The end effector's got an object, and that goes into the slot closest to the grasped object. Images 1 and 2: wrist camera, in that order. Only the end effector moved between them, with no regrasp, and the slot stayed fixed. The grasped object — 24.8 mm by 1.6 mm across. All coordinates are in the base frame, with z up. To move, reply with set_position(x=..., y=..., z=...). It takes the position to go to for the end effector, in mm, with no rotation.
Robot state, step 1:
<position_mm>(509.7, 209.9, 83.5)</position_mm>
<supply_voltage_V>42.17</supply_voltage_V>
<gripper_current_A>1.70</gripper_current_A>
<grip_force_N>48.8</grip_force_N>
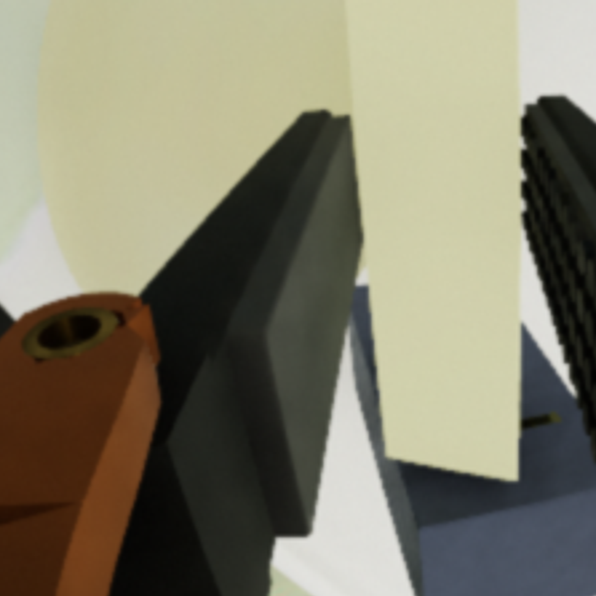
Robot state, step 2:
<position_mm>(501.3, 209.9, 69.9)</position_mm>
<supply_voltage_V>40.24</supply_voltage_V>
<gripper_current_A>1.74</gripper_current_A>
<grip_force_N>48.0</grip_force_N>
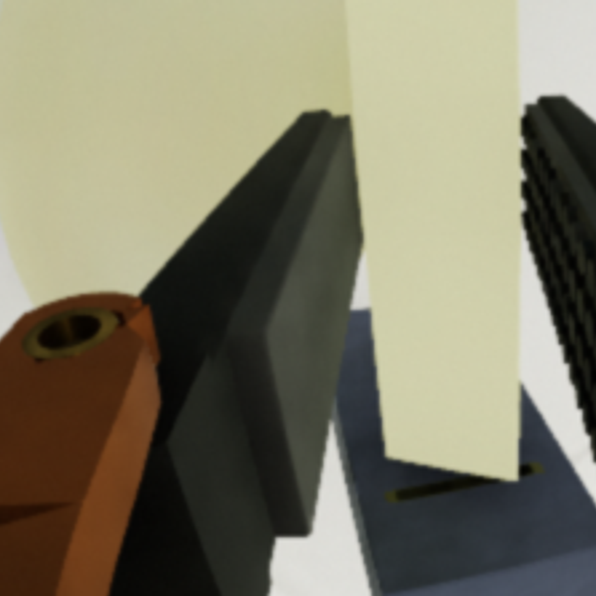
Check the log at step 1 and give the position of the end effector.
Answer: (509.7, 209.9, 83.5)
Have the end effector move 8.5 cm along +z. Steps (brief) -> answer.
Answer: Now at (501.3, 209.9, 69.9)
Move by (0.0, 0.0, 85.0)
x: 501.3 + 0.0 = 501.3
y: 209.9 + 0.0 = 209.9
z: 69.9 + 85.0 = 154.9
Final answer: set_position(x=501.3, y=209.9, z=154.9)
